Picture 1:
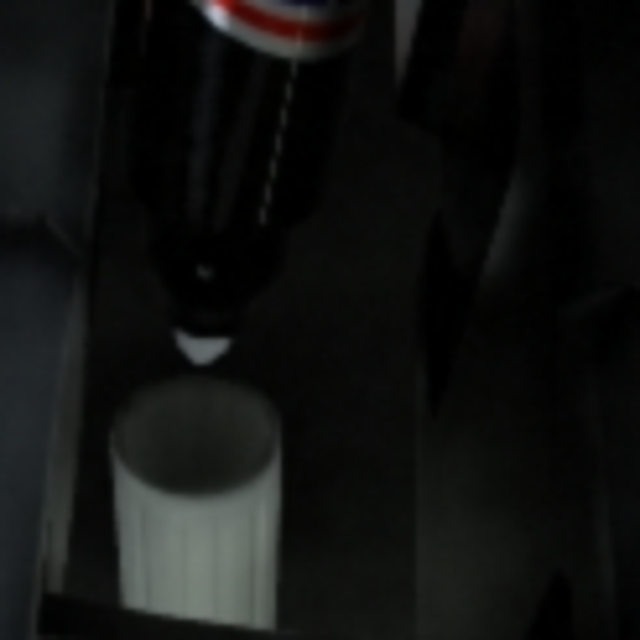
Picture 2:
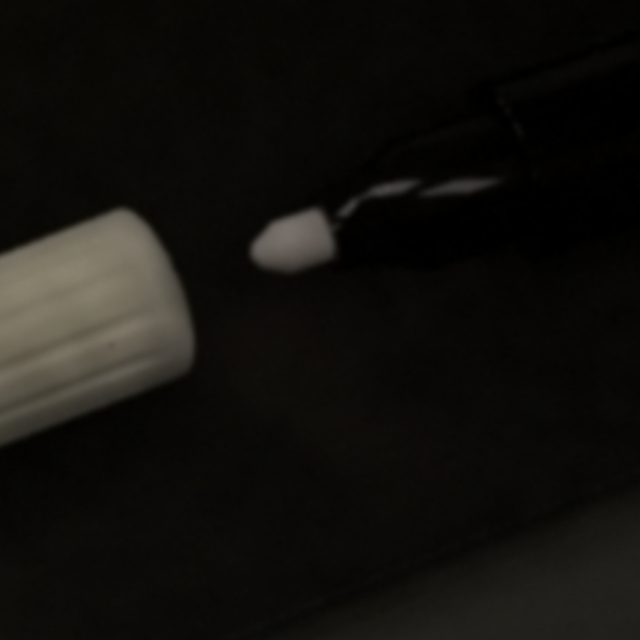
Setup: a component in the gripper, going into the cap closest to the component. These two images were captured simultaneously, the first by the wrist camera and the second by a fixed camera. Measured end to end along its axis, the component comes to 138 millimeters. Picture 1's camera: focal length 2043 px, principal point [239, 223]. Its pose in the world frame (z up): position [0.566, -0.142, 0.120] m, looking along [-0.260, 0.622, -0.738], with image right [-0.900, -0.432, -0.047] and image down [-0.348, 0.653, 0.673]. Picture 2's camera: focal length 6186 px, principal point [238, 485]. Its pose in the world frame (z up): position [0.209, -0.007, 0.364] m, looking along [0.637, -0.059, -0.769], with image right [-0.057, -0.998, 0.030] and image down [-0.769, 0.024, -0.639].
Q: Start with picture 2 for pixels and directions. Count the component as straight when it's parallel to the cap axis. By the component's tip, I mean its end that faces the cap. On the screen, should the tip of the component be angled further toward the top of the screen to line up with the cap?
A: No
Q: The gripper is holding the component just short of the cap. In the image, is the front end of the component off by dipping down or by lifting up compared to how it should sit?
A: up
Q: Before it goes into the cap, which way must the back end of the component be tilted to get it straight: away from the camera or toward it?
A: The back end must be tilted 6° away from the camera.
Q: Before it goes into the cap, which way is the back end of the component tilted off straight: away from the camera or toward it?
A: The back end is tilted 6° toward the camera.
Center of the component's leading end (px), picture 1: [199, 357]
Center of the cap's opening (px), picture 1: [196, 429]
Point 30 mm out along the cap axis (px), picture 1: [190, 141]
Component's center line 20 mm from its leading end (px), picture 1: [225, 174]
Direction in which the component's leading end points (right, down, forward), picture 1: [-0.10, 0.69, 0.72]
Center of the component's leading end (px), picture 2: [250, 258]
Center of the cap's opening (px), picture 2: [154, 291]
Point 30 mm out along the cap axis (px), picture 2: [494, 159]
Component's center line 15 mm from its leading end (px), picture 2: [430, 198]
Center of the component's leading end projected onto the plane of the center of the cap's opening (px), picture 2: [156, 295]
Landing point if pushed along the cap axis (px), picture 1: [201, 429]
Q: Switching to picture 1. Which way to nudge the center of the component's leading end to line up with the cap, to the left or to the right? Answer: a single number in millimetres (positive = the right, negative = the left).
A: -0.4
